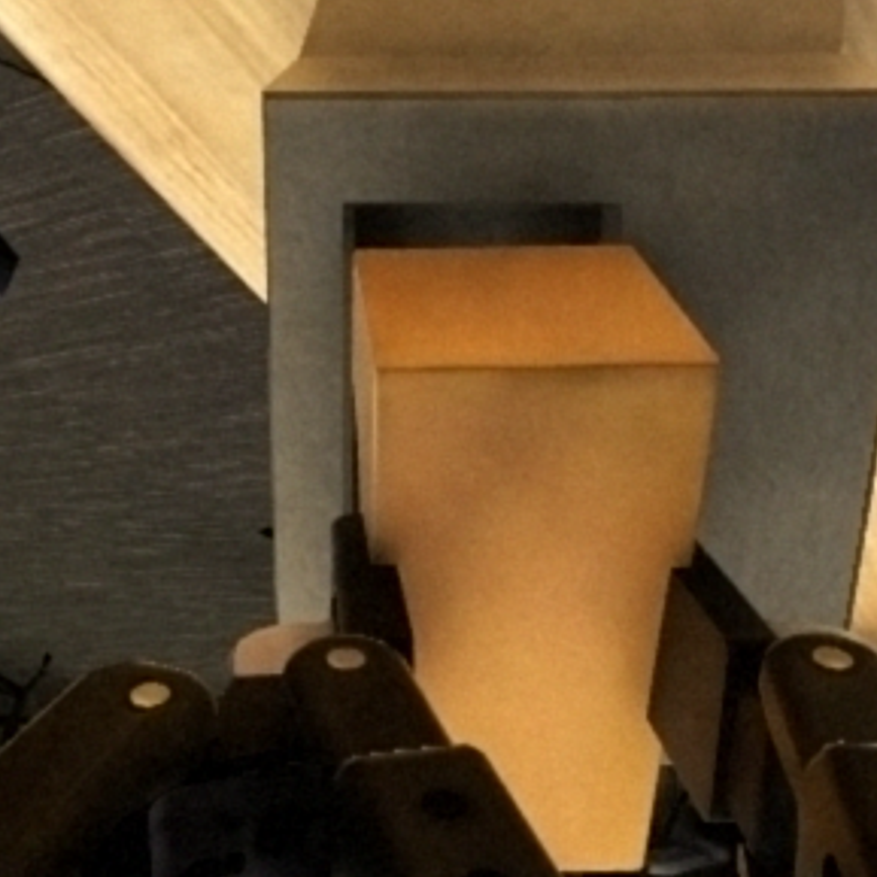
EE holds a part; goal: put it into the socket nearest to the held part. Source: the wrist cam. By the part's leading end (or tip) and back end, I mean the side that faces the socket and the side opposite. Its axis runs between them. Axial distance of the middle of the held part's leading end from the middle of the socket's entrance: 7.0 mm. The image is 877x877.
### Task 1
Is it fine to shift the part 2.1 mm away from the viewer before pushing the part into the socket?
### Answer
Not yet. That move goes the wrong way. Swing the part's back end 7.5° to the left and 6.2° toward the viewer, pivoting on its leading end. Move the part 2.1 mm toward the viewer. Then push it straight in.
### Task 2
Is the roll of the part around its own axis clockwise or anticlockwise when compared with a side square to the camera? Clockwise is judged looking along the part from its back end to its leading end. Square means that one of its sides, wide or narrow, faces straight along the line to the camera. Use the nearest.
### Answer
clockwise
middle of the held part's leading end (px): (475, 486)
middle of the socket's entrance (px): (470, 454)
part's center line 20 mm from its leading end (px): (497, 562)
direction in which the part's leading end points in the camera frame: [-0.02, -0.45, 0.89]
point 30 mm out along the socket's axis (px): (473, 545)
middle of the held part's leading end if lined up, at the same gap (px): (471, 473)
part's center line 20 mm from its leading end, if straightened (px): (477, 549)
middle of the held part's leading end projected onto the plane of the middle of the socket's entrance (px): (474, 466)
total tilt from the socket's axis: 9.7°
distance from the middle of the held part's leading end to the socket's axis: 2.2 mm
